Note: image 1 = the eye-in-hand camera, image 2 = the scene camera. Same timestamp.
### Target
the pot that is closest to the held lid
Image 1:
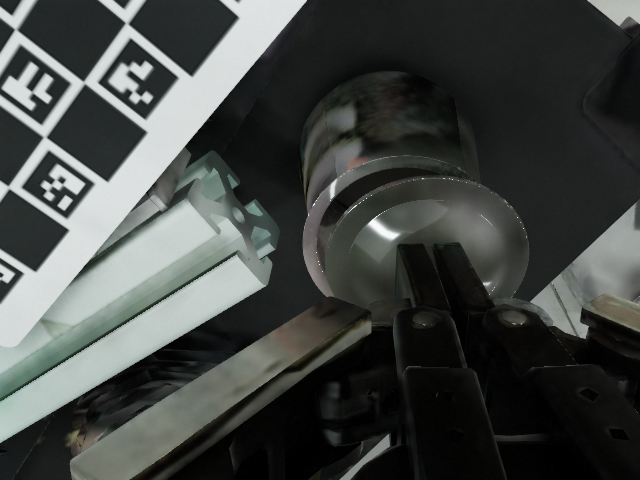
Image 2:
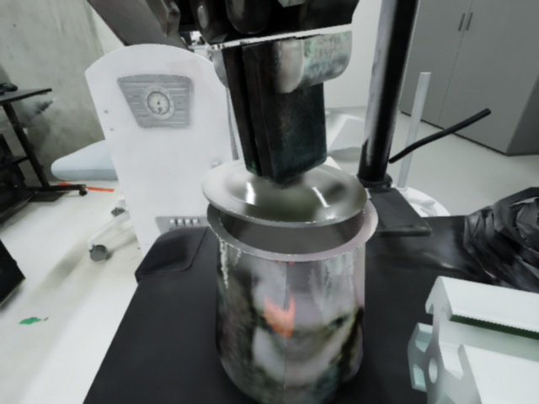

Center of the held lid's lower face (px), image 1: (425, 261)
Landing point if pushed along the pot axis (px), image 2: (283, 194)

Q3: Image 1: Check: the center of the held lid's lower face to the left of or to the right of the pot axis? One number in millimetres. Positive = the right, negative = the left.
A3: 5.9

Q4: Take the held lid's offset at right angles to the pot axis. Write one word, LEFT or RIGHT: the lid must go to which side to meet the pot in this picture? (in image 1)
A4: LEFT
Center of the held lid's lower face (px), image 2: (283, 185)

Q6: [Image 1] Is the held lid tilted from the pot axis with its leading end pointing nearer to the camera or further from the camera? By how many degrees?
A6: Nearer, 5 degrees

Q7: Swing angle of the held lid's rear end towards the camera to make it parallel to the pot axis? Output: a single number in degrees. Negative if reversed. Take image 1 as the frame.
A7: 5
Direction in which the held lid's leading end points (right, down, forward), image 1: [0.03, -0.58, 0.82]
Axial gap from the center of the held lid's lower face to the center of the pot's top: 3.6 mm
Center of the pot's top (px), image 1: (400, 246)
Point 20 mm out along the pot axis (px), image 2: (291, 145)
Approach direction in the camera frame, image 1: [0.04, -0.50, 0.87]
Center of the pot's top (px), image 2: (290, 204)
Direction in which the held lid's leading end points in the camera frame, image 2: [-0.05, 0.89, 0.45]

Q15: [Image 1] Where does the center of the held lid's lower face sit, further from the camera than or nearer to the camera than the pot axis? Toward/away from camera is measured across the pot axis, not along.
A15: Further
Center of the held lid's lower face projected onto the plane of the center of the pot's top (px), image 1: (423, 254)
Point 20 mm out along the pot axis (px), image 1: (406, 287)
